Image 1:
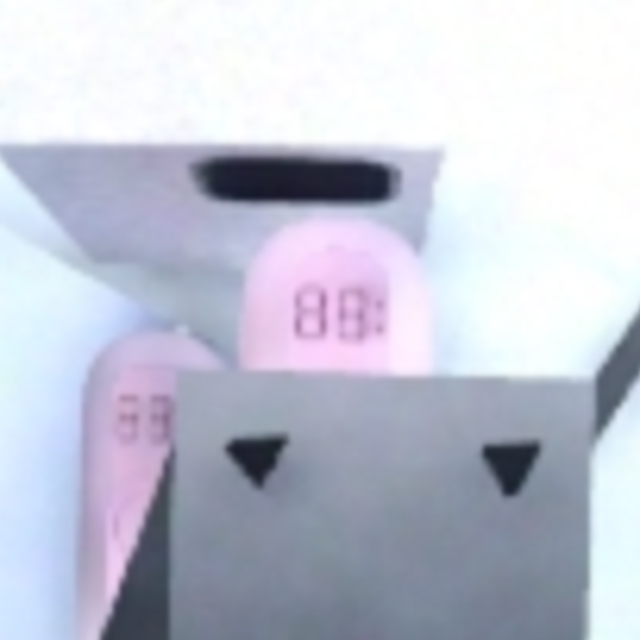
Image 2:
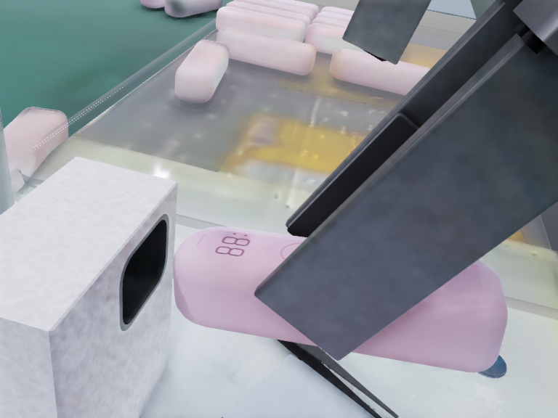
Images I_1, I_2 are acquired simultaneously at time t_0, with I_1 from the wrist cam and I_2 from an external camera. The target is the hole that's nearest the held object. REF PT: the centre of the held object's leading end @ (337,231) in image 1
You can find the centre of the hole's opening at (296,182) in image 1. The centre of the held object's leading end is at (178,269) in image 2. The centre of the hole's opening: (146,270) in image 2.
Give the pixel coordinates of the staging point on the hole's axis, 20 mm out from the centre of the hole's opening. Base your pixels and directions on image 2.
(207,287)
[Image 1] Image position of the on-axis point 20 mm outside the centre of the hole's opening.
(292,300)
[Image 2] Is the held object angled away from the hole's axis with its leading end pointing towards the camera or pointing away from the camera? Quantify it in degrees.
Away, 5°
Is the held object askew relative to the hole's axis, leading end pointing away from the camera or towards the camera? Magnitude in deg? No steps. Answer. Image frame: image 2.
Away, 5°
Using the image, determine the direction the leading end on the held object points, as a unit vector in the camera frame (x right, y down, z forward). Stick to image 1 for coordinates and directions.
[0.02, -0.95, 0.30]
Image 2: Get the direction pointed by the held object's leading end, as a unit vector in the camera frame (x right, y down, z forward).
[-0.97, -0.12, 0.19]
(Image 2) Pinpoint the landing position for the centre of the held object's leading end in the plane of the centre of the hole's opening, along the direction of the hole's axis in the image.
(155,262)
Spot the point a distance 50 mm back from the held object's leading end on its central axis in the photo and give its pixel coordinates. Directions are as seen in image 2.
(335,293)
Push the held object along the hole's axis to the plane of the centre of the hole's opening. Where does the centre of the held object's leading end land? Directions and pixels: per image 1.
(338,186)
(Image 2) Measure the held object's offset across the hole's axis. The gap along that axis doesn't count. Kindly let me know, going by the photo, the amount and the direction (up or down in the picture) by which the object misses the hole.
Up, 3 mm
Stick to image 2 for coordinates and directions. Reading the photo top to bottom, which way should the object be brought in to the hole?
Toward the bottom
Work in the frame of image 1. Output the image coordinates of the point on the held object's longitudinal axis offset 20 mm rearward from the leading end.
(334,347)
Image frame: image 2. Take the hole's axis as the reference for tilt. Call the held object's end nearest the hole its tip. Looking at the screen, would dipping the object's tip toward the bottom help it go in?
No
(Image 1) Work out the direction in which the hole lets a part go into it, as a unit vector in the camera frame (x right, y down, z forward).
[0.02, -0.99, 0.17]
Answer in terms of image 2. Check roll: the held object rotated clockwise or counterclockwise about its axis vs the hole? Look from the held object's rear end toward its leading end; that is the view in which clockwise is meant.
Clockwise
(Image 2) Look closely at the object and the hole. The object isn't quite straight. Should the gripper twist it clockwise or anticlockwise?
anticlockwise
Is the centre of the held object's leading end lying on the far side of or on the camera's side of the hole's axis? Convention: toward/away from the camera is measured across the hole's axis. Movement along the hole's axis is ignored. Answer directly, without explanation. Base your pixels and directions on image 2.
Far side
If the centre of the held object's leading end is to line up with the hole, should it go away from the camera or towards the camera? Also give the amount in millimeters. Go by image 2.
Towards, 7 mm
